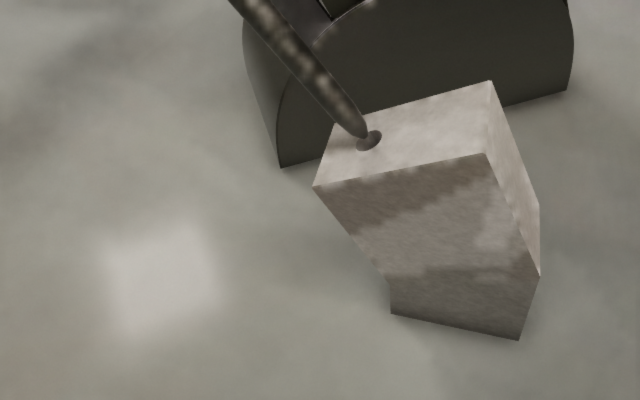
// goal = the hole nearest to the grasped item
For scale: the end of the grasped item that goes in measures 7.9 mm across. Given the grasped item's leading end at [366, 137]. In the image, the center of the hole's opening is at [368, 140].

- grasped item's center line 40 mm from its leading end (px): [276, 32]
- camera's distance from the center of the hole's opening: 14.7 cm
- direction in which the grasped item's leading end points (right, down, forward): [0.62, 0.61, 0.48]
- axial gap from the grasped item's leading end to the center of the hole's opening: 1 mm
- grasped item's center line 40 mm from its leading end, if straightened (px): [293, 25]
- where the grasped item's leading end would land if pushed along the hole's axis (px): [368, 140]
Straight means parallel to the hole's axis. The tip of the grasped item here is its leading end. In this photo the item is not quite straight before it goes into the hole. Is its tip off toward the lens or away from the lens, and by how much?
Toward the lens, 6°
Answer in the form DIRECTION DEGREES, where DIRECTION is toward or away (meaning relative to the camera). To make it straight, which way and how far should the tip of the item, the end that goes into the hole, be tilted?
away 6
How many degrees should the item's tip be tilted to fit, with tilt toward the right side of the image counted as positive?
-7°
